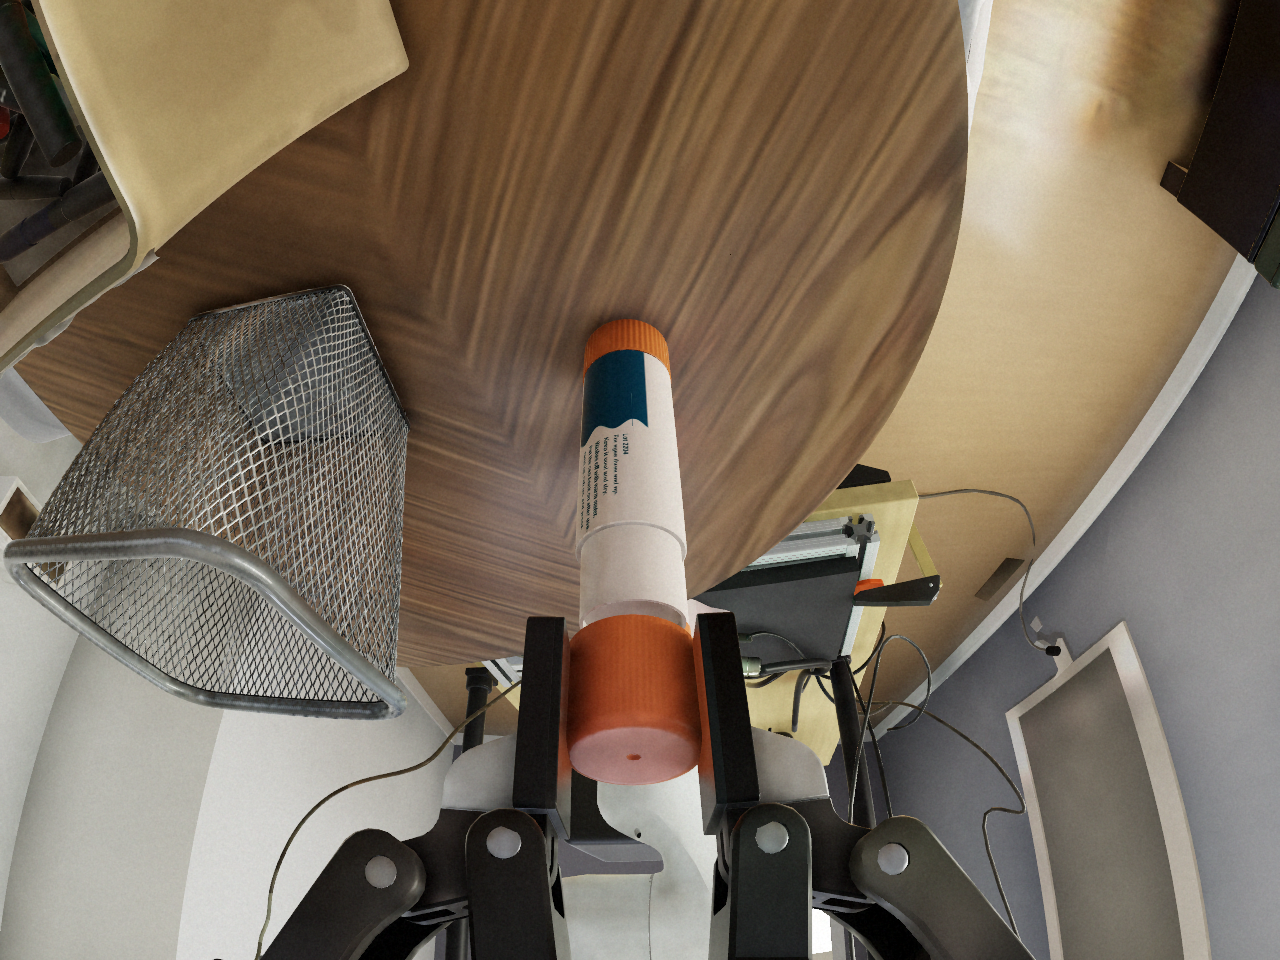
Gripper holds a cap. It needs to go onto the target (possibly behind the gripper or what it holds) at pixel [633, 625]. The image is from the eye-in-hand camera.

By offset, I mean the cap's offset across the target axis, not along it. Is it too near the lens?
Yes
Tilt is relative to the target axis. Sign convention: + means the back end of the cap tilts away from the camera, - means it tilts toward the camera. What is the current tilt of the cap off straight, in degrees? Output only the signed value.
-14
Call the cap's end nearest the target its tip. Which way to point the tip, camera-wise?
Toward the camera.
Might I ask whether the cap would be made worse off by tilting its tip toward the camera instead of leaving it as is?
No
